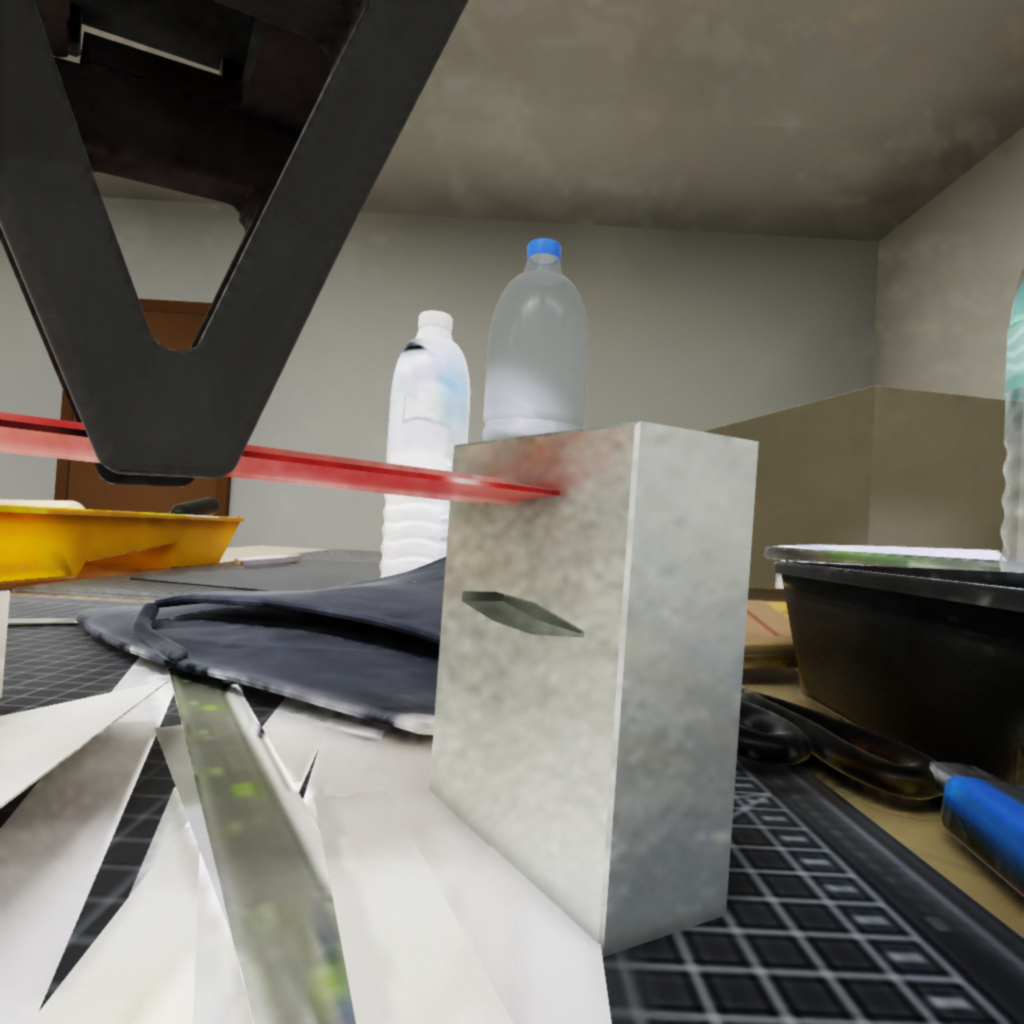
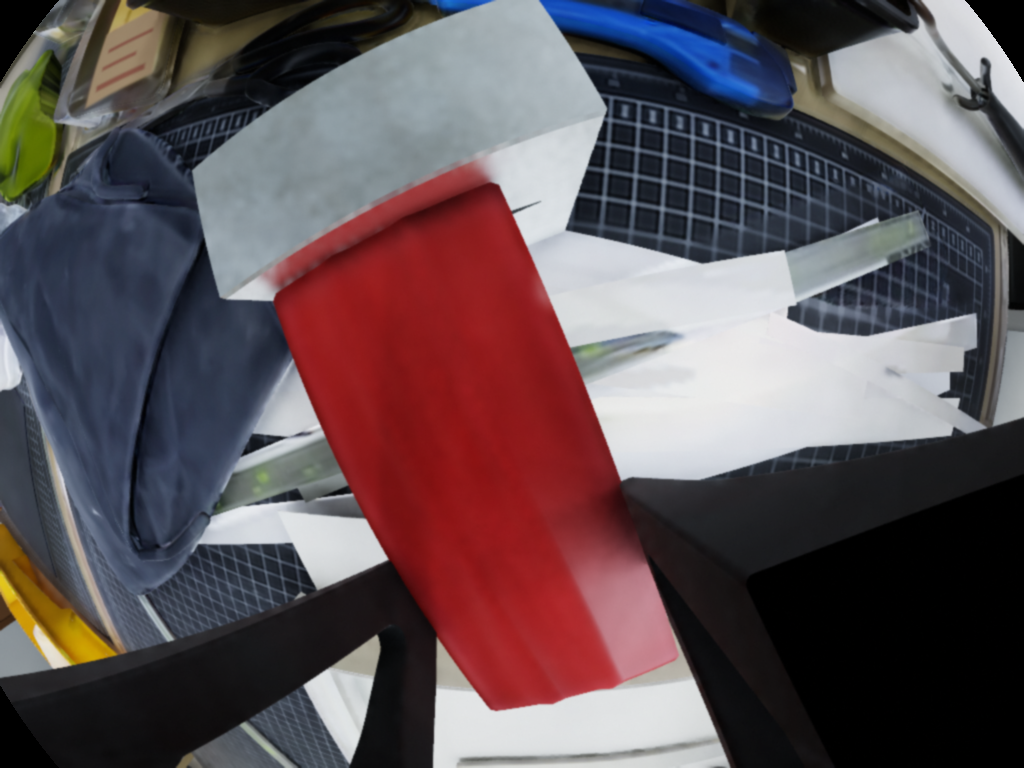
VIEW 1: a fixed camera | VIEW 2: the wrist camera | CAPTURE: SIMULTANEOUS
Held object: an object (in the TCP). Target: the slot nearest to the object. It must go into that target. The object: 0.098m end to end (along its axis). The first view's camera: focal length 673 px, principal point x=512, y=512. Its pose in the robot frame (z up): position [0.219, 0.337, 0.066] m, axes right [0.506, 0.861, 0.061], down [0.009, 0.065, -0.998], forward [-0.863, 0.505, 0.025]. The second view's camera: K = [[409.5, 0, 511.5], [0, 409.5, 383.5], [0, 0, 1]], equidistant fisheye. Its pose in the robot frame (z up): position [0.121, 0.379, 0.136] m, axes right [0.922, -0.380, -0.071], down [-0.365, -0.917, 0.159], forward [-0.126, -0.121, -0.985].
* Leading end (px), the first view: x=501, y=492
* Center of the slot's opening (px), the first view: x=513, y=612
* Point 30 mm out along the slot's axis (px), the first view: x=359, y=614
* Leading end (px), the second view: x=374, y=237
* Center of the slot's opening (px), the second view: x=444, y=241
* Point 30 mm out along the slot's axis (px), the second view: x=497, y=370
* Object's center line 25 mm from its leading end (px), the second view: x=431, y=378
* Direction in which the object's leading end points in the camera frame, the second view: [-0.39, -0.92, -0.10]
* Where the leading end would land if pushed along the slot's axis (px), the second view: x=373, y=235
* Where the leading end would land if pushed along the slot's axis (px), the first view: x=502, y=493
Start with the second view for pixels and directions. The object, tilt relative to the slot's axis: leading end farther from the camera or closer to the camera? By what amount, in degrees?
1° farther
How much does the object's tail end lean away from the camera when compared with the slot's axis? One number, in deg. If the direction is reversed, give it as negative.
-1
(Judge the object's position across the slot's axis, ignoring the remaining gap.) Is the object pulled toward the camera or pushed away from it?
pulled
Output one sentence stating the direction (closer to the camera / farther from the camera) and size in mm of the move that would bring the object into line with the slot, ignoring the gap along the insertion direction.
Move it 21 mm farther from the camera.
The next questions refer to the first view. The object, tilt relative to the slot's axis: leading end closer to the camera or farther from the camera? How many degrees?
1° farther
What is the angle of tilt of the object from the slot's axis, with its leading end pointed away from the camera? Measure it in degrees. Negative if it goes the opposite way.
1
